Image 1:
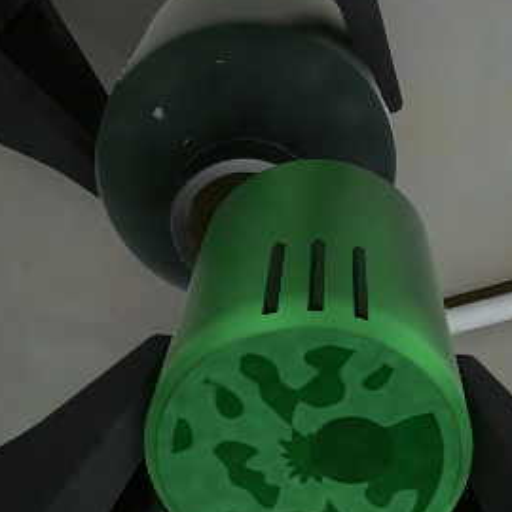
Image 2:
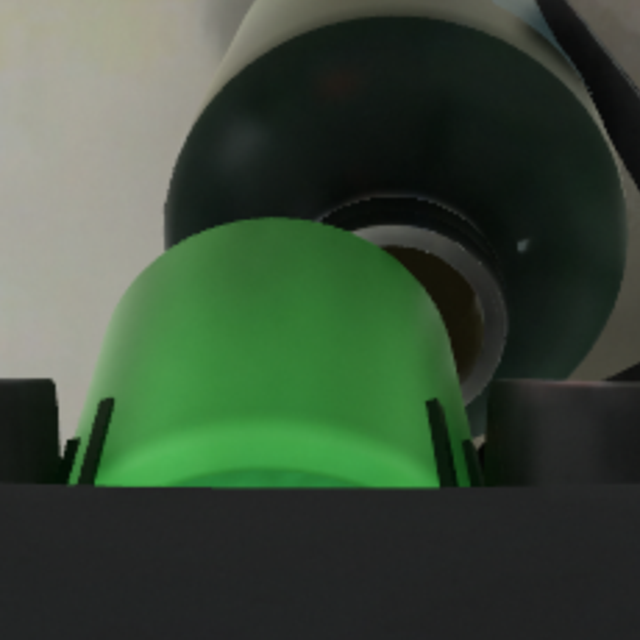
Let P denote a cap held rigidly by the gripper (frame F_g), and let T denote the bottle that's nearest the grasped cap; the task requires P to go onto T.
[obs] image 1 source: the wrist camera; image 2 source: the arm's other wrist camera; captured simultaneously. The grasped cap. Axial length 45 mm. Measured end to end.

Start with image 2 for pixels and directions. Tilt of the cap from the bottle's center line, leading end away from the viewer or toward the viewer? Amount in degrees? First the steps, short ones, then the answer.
Leading end at [276, 382]
10 mm back along its center line: [274, 430]
If it were straight, that would be at [266, 430]
The difference has a component of 0.9 px toward the viewer
At about 8.96 px/mm, that's 0.9 / 8.96 = 0.1 mm
Its back end leans asin(0.1 / 10) = 1° that way, so its leading end points away from the viewer
=> Away, 1°

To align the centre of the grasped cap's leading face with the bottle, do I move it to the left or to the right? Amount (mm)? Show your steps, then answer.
Leading end at [276, 382], bottle at [392, 335]
Gap along the axis ≈ 12.3 mm
Pushed straight on, it lands at [286, 331]
Its miss has a component of 105.3 px to the left
Scale that way ≈ 9.04 px/mm
Offset = 105.3 / 9.04 = 11.6 mm
=> Right, 11.6 mm

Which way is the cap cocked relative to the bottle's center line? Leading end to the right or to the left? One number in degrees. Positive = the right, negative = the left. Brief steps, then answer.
Leading end at [276, 382]
10 mm back along its center line: [274, 430]
If it were straight, that would be at [266, 430]
The difference has a component of 8.2 px to the right
At about 10.38 px/mm, that's 8.2 / 10.38 = 0.8 mm
Its back end leans asin(0.8 / 10) = 5° that way, so its leading end points to the left
=> -5

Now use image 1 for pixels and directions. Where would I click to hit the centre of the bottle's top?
[244, 229]

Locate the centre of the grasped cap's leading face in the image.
[316, 265]

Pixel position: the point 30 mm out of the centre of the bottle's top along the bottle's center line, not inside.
[240, 323]

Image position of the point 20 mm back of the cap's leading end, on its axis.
[313, 334]

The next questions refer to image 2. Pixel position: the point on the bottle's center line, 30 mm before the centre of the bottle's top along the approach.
[385, 477]

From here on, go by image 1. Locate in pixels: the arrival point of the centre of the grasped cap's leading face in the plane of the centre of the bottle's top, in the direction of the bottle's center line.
[312, 231]

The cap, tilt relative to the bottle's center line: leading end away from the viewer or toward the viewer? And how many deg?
0°
